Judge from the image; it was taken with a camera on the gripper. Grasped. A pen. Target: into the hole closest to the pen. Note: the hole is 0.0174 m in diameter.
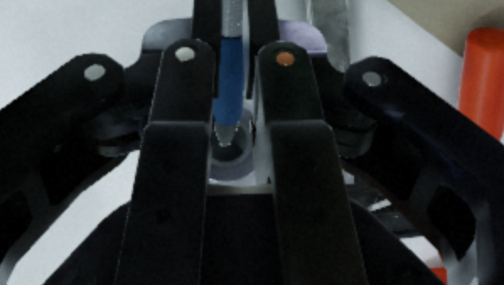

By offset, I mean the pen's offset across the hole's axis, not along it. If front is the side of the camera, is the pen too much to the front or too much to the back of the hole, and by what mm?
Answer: Too much to the front, 7.8 mm.
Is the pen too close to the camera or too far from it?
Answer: Too close
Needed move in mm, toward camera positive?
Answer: -7.8 mm
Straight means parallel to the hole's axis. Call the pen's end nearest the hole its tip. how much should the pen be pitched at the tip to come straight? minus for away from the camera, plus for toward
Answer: -14°
